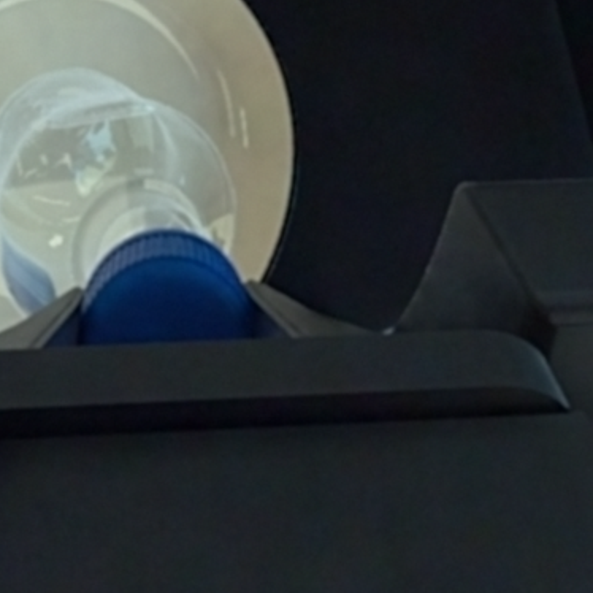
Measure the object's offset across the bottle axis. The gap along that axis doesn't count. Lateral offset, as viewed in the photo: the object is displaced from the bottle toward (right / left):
Left
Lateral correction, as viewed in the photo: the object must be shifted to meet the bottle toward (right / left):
Right
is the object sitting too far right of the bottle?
no
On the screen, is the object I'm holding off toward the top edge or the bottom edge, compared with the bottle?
bottom
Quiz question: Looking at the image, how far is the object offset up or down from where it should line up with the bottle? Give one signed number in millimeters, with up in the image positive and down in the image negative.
-2 mm
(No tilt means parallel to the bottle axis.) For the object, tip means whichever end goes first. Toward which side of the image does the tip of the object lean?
Right
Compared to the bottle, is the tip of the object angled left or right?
Right.
